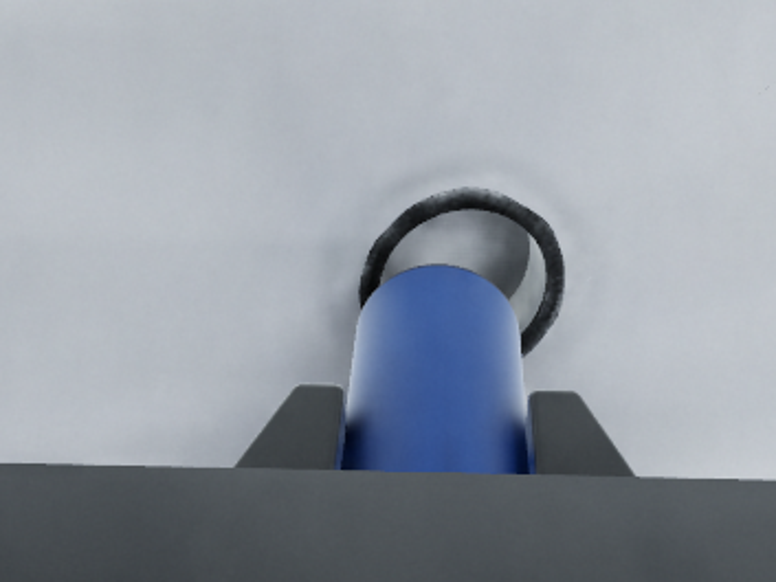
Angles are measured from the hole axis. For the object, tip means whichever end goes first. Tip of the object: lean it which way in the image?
Left
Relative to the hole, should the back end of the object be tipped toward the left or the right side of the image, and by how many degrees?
Toward the right side, 10 degrees
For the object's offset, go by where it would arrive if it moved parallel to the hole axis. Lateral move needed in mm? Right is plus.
4.1 mm
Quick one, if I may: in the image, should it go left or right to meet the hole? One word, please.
right
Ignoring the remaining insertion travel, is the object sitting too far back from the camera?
Yes.
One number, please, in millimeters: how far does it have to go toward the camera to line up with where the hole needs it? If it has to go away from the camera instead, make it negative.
+0.6 mm
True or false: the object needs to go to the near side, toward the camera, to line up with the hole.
True
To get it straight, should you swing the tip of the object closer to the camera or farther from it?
closer
